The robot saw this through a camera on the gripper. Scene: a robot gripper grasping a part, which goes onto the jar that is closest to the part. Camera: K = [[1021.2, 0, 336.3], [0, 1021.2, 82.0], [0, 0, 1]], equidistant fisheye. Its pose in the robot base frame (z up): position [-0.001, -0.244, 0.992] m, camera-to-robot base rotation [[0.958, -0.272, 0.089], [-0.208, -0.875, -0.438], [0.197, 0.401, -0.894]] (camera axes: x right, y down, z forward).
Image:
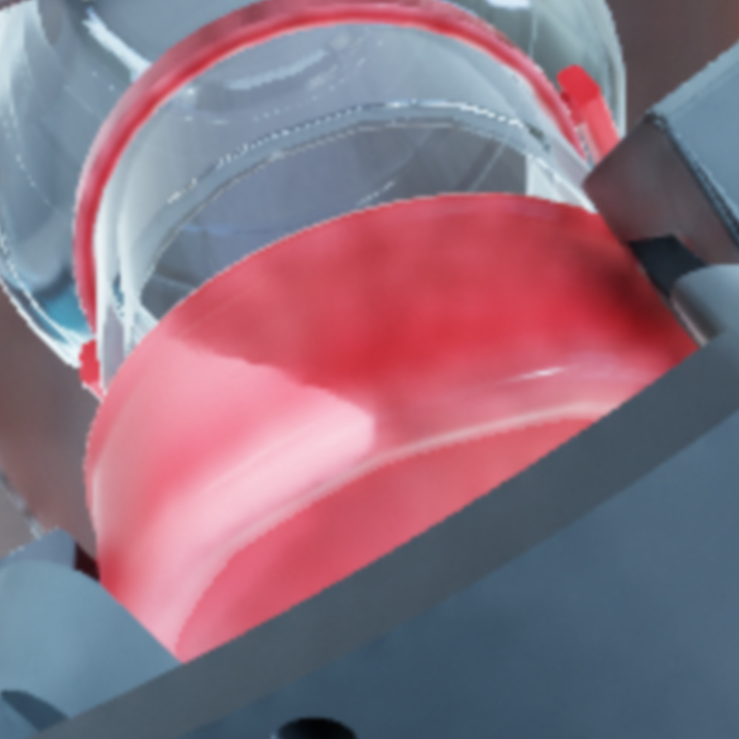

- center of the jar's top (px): (381, 356)
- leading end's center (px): (408, 455)
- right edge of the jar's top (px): (633, 257)
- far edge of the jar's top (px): (441, 518)
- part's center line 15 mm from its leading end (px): (433, 521)
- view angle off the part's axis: 51 degrees
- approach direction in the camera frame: [-0.20, -0.40, 0.89]
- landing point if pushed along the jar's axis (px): (387, 398)
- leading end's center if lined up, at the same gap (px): (402, 413)

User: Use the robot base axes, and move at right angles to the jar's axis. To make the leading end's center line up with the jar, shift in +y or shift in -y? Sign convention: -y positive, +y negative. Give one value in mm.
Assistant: -10

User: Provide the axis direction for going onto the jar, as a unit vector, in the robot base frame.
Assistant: [0.00, 0.00, -1.00]

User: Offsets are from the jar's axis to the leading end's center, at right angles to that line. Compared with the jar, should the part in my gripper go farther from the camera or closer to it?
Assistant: It should go closer to the camera.

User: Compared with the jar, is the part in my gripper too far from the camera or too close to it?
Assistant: It's too far from the camera.

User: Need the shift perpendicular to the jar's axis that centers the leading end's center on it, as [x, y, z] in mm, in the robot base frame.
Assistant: [0.7, 10.5, 0.0]

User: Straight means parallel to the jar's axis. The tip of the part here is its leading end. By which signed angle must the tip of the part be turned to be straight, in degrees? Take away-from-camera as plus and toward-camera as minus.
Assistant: +4°

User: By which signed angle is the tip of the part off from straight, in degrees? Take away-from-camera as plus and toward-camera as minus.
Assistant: -4°

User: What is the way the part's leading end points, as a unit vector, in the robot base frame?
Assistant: [-0.01, 0.07, -1.00]
